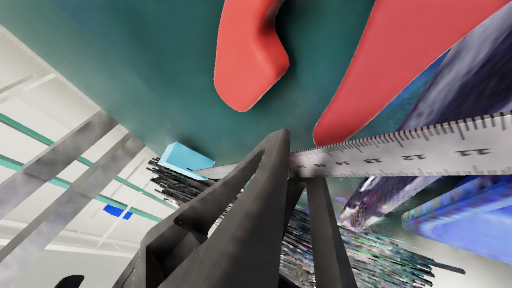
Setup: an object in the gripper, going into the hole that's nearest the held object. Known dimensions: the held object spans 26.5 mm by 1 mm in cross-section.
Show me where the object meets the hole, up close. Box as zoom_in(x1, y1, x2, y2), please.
zoom_in(160, 140, 260, 240)
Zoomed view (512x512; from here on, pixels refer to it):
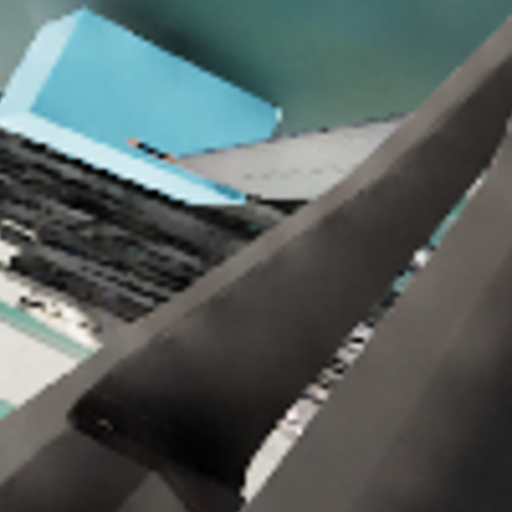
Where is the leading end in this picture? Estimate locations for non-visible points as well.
[212, 178]
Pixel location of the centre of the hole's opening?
[176, 161]
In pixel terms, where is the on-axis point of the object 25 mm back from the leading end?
[241, 176]
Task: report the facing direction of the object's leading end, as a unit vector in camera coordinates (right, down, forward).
[-0.57, 0.18, 0.80]
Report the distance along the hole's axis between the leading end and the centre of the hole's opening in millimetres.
Unclear from this far: probably 27 to 55 mm. A closer look would settle it.
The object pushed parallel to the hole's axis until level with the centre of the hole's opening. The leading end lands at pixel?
[150, 179]
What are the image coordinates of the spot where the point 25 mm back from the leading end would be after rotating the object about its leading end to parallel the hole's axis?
[259, 178]
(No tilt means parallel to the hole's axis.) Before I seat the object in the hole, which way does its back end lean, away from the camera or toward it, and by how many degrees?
Toward the camera, by 10 degrees.
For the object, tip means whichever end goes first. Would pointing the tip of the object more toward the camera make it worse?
No
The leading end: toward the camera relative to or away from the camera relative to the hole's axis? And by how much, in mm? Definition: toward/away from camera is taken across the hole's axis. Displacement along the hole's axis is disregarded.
7.9 mm toward
